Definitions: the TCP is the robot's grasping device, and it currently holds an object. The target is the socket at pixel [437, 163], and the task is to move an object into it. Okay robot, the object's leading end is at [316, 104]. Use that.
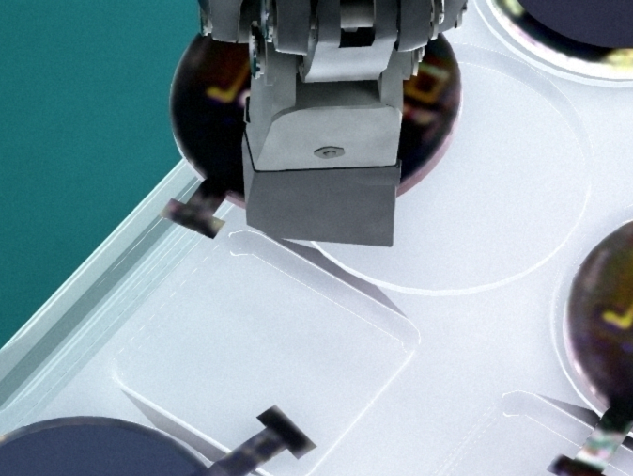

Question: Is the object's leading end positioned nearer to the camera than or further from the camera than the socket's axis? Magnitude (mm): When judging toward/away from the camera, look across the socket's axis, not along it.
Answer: 5.6 mm further
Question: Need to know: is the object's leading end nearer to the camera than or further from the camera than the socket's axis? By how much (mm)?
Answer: 5.6 mm further
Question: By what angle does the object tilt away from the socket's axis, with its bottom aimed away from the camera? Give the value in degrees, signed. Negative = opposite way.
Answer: +1
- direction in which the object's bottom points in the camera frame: [0.05, 0.56, 0.83]
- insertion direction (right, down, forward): [-0.04, 0.58, 0.82]
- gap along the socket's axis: 6.6 mm
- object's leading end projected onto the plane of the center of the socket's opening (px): [316, 131]
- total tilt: 6°
